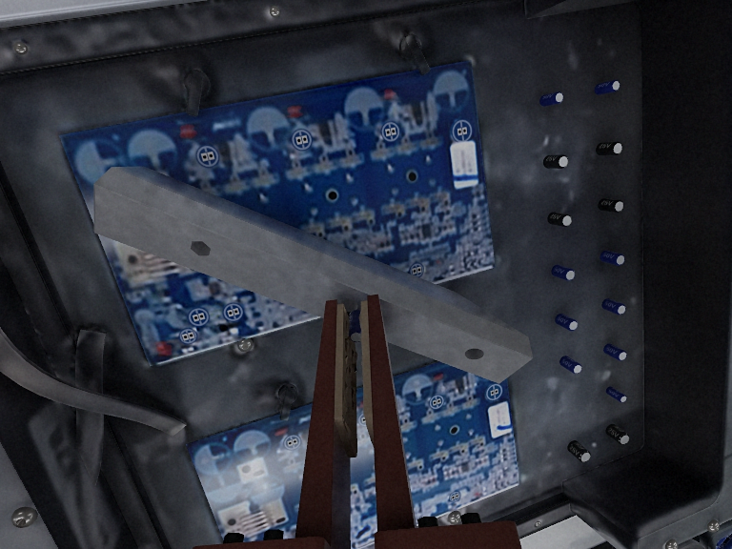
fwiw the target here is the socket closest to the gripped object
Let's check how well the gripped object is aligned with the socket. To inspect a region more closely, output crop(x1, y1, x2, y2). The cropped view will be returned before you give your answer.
crop(300, 270, 400, 370)
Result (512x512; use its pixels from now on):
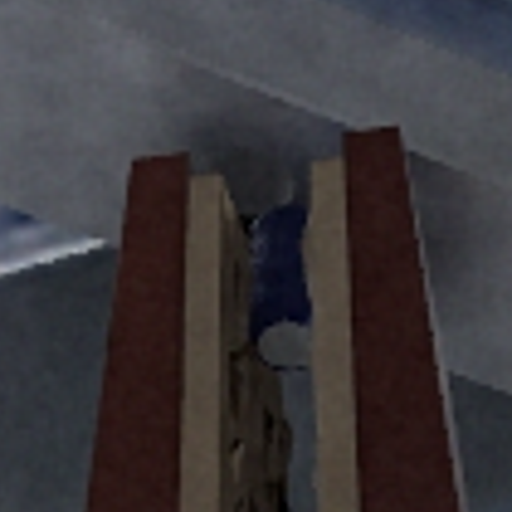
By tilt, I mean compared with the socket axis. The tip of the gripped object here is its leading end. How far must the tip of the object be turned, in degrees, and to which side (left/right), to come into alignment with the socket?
5 degrees, right
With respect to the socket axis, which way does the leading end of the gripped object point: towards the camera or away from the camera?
away
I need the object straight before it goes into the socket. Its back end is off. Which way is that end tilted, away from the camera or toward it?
Toward the camera.
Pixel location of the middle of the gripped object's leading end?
(290, 229)
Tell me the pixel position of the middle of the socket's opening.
(243, 182)
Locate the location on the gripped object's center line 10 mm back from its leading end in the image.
(289, 335)
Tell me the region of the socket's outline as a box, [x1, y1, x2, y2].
[192, 147, 294, 216]
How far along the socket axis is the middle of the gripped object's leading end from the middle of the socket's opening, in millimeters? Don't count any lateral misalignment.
2.2 mm
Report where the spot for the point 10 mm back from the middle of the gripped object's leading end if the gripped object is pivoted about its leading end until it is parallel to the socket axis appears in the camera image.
(271, 353)
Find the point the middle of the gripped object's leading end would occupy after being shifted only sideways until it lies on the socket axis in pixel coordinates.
(238, 207)
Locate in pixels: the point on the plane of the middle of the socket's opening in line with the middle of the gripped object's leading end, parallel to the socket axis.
(294, 204)
